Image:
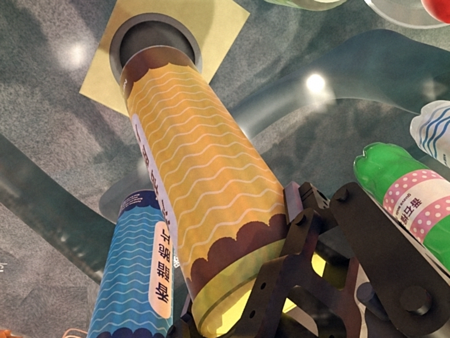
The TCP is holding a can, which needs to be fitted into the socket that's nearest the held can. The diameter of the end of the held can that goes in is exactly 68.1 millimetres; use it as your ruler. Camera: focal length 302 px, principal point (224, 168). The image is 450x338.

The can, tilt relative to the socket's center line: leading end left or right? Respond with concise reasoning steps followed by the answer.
Leading end at (160, 83)
50 mm back along its center line: (176, 115)
If it were straight, that would be at (156, 102)
The difference has a component of 18.4 px right
At about 1.35 px/mm, that's 18.4 / 1.35 = 13.6 mm
Its rear end leans asin(13.6 / 50) = 16° that way, so its leading end points left
Final answer: left
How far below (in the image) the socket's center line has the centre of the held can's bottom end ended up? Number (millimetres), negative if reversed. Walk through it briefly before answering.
Leading end at (160, 83), socket at (156, 63)
Gap along the axis ≈ 20.7 mm
Pushed straight in, it lands at (161, 77)
Its miss has a component of 14.1 px down in the image
Scale that way ≈ 1.12 px/mm
Offset = 14.1 / 1.12 = 12.6 mm
Final answer: 12.6
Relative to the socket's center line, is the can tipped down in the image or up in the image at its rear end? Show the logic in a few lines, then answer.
Leading end at (160, 83)
50 mm back along its center line: (176, 115)
If it were straight, that would be at (156, 102)
The difference has a component of 15.7 px down in the image
At about 1.29 px/mm, that's 15.7 / 1.29 = 12.2 mm
Its rear end leans asin(12.2 / 50) = 14° that way, so its leading end points up in the image
Final answer: down
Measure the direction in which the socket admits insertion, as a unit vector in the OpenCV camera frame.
[-0.13, -0.51, 0.85]
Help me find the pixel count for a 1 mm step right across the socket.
1.1
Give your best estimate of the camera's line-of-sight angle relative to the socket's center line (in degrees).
13°
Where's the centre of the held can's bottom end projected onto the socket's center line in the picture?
(155, 68)
